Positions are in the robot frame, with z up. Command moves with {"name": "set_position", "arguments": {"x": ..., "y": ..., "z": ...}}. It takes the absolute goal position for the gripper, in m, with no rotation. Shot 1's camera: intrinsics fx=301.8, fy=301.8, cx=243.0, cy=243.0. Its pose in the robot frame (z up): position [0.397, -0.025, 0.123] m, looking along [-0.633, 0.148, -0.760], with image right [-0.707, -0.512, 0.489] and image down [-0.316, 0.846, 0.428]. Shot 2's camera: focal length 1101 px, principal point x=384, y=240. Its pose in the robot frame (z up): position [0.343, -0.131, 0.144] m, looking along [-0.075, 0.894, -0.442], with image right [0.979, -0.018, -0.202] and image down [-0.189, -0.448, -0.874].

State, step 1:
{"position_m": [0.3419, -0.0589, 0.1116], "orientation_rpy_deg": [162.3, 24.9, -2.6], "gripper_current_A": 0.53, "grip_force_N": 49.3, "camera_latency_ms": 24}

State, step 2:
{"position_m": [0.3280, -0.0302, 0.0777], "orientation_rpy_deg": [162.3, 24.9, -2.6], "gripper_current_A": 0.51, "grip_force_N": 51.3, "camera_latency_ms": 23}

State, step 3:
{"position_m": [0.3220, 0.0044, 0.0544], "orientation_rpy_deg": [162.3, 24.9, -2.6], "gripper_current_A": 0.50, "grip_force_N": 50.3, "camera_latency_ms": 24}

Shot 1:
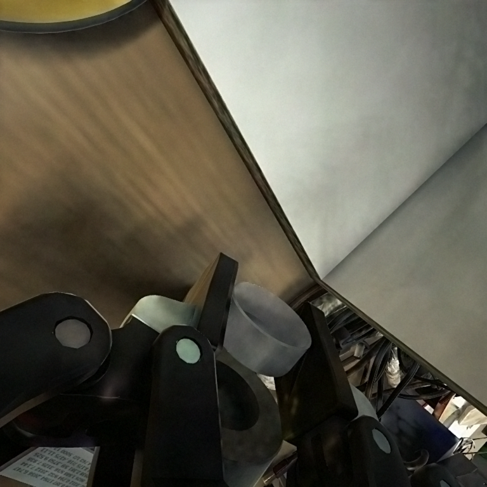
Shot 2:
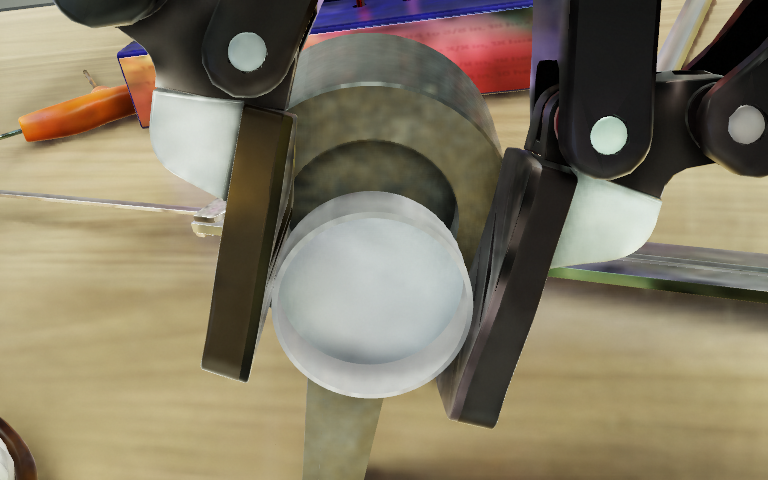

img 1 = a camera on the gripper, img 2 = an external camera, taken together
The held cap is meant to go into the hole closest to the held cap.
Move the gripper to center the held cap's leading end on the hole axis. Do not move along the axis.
{"name": "set_position", "arguments": {"x": 0.3222, "y": 0.0044, "z": 0.0546}}
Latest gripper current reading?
0.50 A
